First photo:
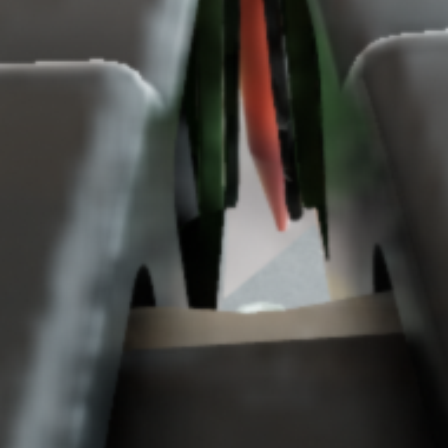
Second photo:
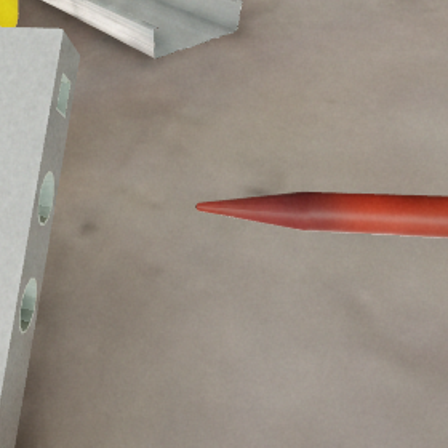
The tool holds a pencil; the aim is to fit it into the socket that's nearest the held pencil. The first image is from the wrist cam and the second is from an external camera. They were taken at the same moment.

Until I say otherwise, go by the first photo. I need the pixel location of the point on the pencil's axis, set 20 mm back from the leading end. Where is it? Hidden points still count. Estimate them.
(273, 127)
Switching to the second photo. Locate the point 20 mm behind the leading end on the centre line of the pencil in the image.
(320, 211)
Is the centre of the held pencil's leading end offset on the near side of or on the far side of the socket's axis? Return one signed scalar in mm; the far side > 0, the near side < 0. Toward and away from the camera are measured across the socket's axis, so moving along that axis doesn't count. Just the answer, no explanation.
-2.8
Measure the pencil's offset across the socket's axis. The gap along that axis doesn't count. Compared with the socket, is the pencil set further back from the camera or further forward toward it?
Further forward
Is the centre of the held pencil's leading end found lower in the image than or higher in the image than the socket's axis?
higher
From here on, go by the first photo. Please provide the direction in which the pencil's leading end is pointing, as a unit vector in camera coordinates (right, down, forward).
[0.08, 0.75, 0.66]
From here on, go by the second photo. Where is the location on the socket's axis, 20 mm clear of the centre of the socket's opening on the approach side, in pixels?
(143, 215)
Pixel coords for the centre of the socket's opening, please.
(46, 198)
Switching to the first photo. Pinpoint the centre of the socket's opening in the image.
(264, 333)
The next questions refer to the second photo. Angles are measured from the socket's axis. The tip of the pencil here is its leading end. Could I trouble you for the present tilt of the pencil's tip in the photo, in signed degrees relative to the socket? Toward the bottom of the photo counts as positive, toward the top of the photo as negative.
+8°
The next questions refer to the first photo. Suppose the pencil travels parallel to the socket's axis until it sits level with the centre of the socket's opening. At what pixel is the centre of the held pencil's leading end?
(265, 357)
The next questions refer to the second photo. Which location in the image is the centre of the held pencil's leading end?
(195, 206)
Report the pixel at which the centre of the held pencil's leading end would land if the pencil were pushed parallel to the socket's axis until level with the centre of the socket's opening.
(45, 183)
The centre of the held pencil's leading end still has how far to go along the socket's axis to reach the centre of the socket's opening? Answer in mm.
29.1 mm
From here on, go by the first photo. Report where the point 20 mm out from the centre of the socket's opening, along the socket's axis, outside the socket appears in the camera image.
(275, 248)
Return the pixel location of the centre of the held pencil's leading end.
(282, 229)
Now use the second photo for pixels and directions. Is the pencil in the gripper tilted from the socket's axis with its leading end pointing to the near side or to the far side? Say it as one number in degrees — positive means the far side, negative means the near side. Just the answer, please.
-5
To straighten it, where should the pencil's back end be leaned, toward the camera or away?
It should be leaned toward the camera.
